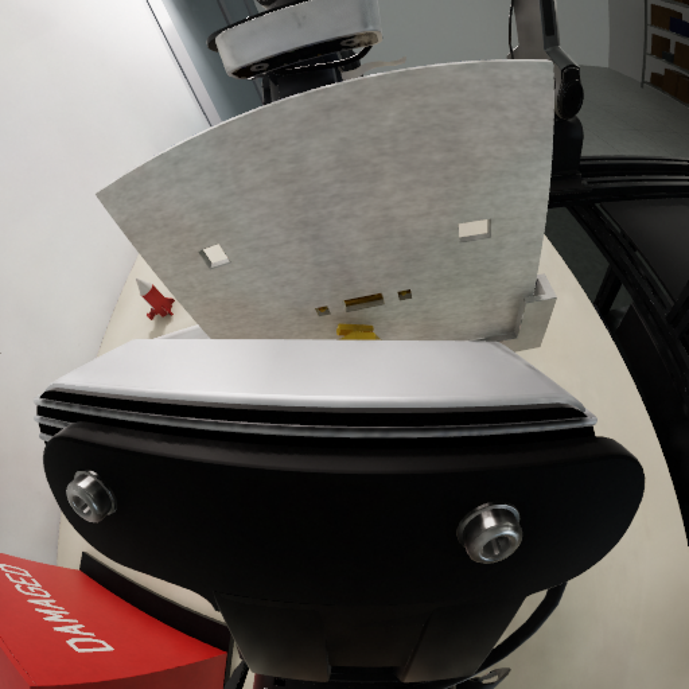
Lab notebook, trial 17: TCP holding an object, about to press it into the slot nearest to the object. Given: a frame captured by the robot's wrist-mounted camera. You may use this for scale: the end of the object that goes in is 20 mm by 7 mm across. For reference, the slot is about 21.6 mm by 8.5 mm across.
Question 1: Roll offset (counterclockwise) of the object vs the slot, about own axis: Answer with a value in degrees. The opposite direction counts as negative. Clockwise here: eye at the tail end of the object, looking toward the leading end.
-28
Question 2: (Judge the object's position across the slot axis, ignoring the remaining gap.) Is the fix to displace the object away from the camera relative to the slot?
No
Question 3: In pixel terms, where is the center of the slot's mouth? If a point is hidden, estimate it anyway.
(363, 303)
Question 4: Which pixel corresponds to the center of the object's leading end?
(354, 327)
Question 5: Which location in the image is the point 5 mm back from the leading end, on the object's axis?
(355, 334)
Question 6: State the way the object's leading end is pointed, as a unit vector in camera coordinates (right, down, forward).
[-0.12, -0.79, 0.60]
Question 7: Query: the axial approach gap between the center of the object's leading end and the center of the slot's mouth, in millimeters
7.6
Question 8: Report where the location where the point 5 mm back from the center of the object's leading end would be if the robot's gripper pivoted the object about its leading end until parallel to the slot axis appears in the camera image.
(355, 334)
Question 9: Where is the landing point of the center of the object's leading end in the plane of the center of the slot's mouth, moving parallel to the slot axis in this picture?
(354, 317)
